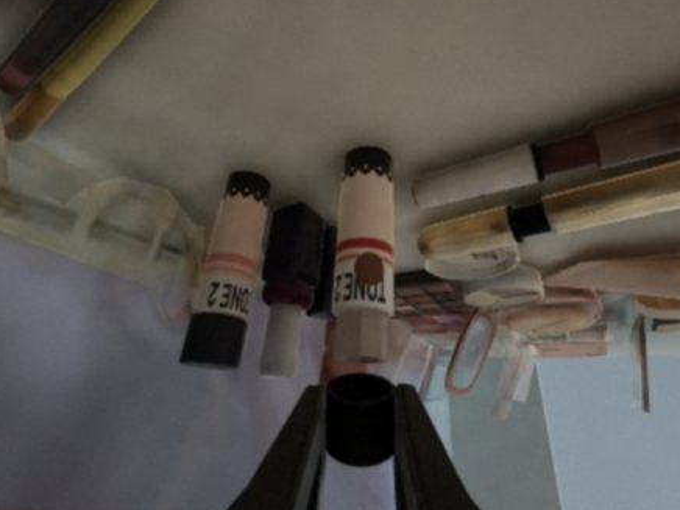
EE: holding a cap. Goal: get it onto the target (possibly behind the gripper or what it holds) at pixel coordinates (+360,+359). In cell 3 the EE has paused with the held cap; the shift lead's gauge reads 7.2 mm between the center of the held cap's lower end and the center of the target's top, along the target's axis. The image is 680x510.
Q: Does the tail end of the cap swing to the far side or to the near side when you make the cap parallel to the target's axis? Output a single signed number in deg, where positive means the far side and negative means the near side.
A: -28
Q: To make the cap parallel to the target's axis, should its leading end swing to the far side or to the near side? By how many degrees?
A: Far side, 28 degrees
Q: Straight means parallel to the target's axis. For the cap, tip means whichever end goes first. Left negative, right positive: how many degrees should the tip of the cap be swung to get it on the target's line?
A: 2°
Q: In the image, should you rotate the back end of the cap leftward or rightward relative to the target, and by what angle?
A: Leftward, 2°
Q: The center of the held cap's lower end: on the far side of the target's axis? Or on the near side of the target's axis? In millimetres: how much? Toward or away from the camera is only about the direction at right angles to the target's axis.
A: Hard to tell from this view: probably between 8.0 mm to the near side and 5.0 mm to the far side. A closer look or another angle would help.
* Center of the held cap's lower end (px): (360, 386)
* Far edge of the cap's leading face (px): (360, 371)
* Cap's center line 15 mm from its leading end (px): (360, 441)
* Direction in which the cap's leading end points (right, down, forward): [0.00, -1.00, 0.00]
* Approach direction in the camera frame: [0.06, -0.88, 0.46]
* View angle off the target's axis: 82 degrees
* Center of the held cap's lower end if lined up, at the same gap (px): (359, 387)
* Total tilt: 28 degrees
